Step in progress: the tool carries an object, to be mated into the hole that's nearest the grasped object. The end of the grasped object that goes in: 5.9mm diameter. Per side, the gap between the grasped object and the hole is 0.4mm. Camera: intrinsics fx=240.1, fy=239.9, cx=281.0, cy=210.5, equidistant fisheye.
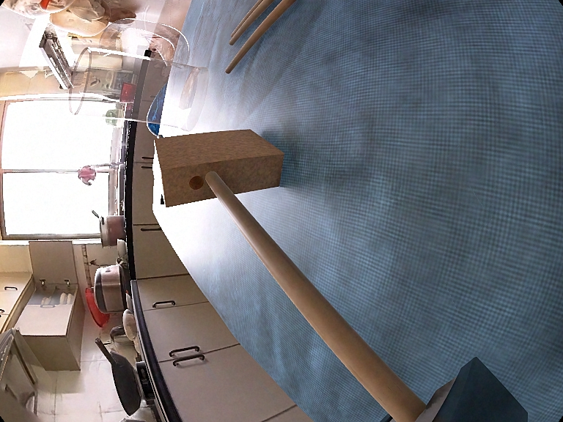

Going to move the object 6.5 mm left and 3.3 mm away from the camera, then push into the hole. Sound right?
No. Tilt the object's back end 2° left and 2° towards the camera, pivoting on its leading end. Then make that move, and guide it straight in.
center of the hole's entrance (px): (196, 182)
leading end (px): (210, 176)
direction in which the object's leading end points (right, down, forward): [-0.55, -0.55, 0.63]
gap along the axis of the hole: 6.6 mm
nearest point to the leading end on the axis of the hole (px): (200, 190)
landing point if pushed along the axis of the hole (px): (206, 169)
